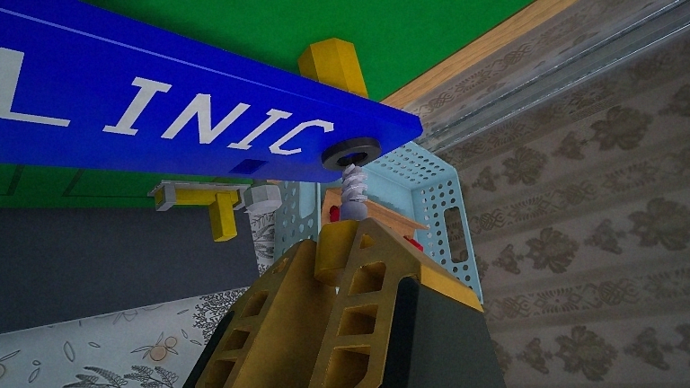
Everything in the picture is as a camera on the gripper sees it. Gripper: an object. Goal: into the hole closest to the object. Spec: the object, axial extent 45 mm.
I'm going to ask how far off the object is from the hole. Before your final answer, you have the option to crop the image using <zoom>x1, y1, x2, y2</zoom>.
<zoom>320, 140, 440, 260</zoom>
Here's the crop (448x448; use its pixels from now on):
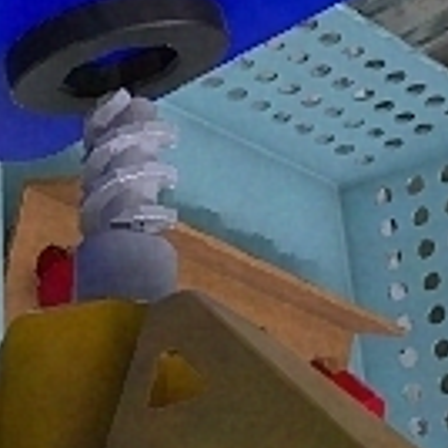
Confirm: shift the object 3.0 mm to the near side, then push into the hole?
No. Tilt the object's tail end 13.8° right and 17.4° to the far side, pivoting on its leading end. Then make that move, and push it straight in.
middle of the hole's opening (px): (121, 72)
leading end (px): (131, 109)
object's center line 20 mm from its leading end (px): (125, 276)
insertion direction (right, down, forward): [-0.23, -0.94, 0.25]
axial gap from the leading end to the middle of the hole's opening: 3.3 mm
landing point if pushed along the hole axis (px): (124, 81)
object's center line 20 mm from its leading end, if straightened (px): (177, 288)
